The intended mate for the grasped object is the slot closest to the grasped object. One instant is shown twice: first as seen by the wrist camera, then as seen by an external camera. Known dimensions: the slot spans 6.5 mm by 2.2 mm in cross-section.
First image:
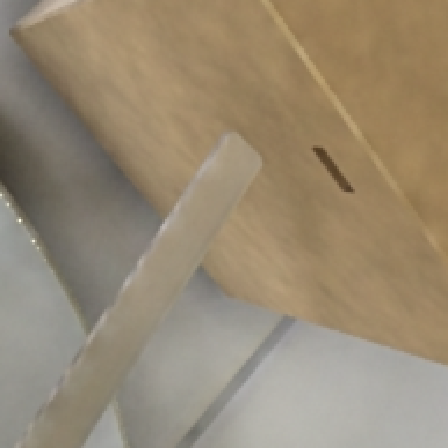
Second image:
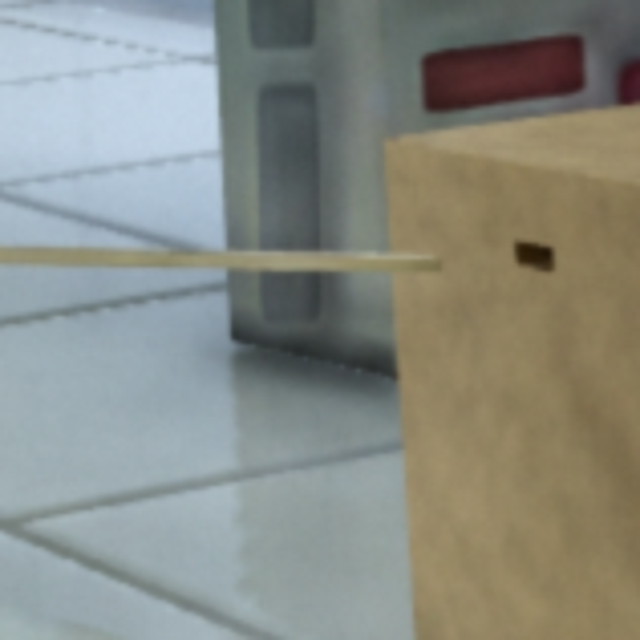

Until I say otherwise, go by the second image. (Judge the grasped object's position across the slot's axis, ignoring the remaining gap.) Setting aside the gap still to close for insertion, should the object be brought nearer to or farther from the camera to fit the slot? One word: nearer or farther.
nearer
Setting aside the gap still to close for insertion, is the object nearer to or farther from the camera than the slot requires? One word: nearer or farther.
farther
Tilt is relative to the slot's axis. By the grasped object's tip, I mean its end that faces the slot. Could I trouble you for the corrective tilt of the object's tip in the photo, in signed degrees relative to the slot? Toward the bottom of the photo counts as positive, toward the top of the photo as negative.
-8°
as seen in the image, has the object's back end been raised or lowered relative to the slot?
it's been raised.
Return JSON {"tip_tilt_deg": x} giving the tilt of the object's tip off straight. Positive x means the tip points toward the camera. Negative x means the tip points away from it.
{"tip_tilt_deg": -9}
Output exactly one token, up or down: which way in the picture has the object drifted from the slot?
up
